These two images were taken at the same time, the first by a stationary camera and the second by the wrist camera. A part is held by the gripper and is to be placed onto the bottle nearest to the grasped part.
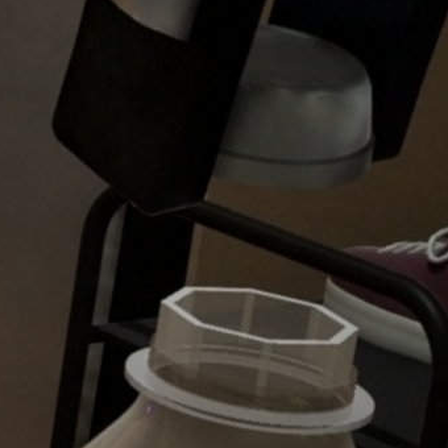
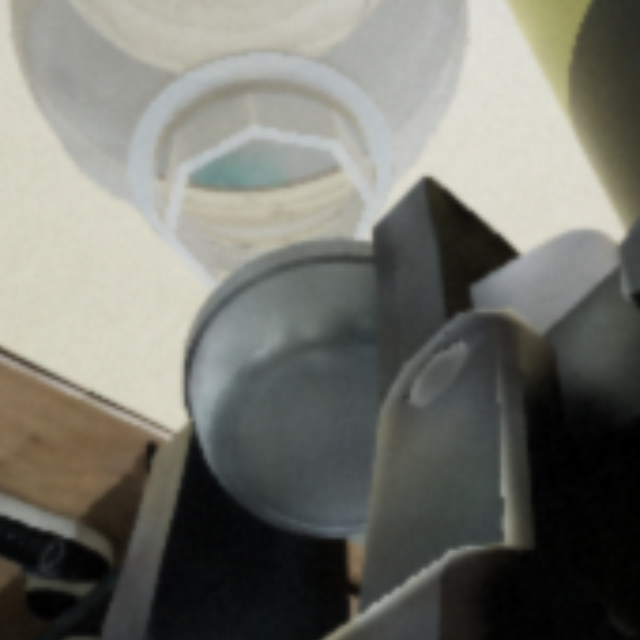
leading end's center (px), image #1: (250, 140)
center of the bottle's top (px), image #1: (259, 314)
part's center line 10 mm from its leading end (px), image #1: (264, 66)
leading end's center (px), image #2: (332, 368)
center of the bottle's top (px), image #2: (270, 219)
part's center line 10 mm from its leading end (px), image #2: (343, 428)
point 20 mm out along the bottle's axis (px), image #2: (286, 339)
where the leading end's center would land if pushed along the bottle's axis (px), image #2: (311, 240)
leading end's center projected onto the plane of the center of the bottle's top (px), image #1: (224, 301)
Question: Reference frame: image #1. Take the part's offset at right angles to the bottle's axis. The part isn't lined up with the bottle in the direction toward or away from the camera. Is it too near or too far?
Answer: Too far
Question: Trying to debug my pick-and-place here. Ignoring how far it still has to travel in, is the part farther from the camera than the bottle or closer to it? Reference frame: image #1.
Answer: Farther
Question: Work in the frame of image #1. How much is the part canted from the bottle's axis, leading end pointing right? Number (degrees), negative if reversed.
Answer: -1
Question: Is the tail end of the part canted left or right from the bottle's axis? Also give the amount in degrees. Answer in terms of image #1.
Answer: right, 1°
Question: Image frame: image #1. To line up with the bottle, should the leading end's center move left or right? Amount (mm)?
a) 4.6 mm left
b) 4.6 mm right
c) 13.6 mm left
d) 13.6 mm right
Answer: b
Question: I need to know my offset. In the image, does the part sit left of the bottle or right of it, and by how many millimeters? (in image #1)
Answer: Left of it, 4.6 mm
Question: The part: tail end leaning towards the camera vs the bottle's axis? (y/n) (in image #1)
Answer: yes
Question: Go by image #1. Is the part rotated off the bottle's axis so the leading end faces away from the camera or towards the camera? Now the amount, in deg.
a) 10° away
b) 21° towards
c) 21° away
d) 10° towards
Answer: a
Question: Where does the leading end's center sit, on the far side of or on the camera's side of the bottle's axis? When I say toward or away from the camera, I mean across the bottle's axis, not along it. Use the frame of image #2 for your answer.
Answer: far side
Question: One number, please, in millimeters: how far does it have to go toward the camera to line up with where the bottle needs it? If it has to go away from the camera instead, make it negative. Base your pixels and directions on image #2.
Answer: +3.8 mm
